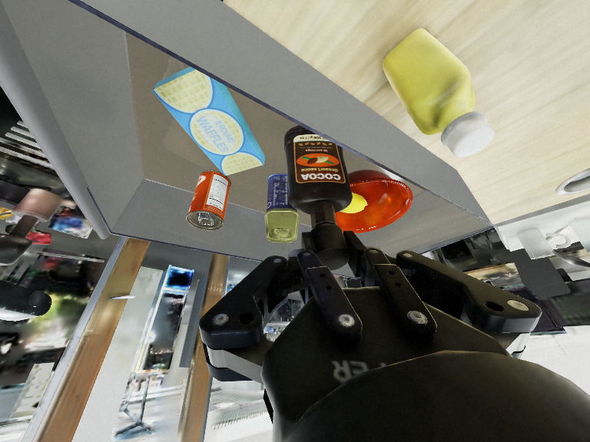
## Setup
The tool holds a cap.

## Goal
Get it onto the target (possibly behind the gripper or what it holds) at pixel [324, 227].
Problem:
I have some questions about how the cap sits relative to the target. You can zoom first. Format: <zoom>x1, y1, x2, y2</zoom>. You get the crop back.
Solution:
<zoom>270, 180, 380, 290</zoom>
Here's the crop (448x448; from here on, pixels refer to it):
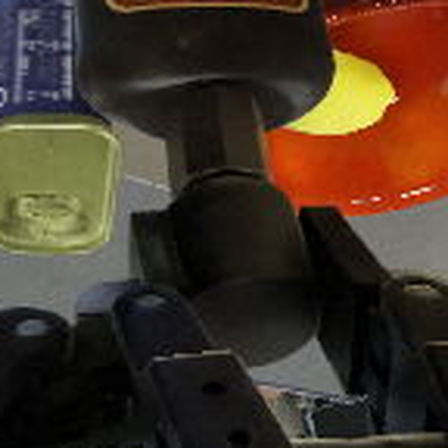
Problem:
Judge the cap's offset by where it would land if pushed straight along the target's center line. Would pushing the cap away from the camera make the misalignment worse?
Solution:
No
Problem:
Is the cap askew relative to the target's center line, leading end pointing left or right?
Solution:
Left
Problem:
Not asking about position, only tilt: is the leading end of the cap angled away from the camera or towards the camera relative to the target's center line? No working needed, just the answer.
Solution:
Away
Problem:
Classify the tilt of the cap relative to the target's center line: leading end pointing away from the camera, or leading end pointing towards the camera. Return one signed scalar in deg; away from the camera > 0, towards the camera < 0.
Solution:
14.1
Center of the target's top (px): [222, 194]
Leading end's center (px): [225, 227]
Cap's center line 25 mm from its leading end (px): [245, 323]
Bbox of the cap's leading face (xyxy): [156, 175, 296, 273]
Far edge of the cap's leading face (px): [232, 272]
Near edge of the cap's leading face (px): [218, 176]
